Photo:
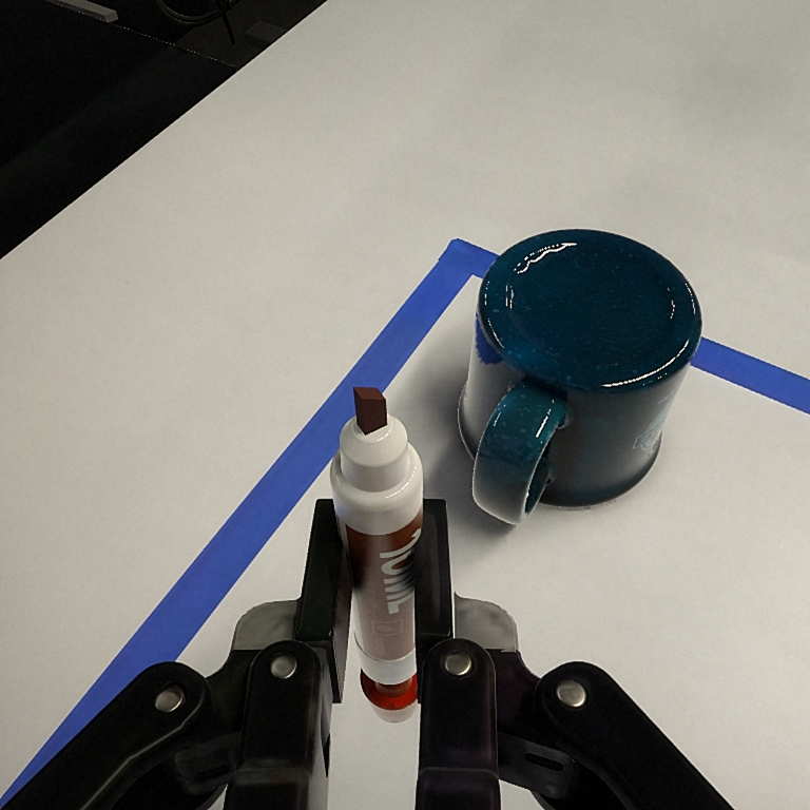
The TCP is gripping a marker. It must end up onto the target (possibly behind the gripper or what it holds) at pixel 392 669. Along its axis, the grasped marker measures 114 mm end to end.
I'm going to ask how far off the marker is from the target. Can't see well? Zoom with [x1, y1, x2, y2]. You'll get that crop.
[340, 570, 460, 690]
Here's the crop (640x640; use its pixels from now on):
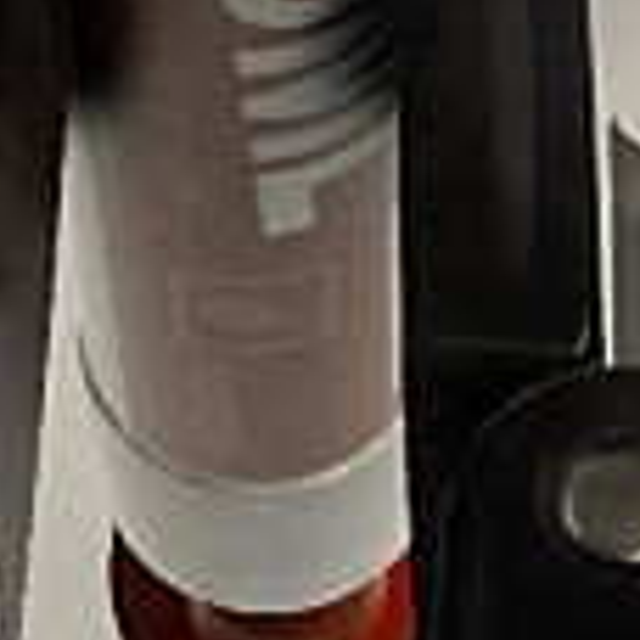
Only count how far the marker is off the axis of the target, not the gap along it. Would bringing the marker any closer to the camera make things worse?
No
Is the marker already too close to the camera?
No
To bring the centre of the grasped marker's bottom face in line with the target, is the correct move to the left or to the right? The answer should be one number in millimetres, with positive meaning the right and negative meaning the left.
0.2
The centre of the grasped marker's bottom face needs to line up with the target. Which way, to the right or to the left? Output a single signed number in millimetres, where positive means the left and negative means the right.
-0.2
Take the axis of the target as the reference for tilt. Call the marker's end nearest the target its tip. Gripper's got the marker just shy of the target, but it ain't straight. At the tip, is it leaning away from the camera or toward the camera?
Toward
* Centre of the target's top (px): (281, 533)
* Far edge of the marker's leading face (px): (257, 276)
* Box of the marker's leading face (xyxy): [97, 276, 444, 615]
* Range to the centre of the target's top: 23.3 cm
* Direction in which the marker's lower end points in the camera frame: [0.02, 0.62, 0.78]
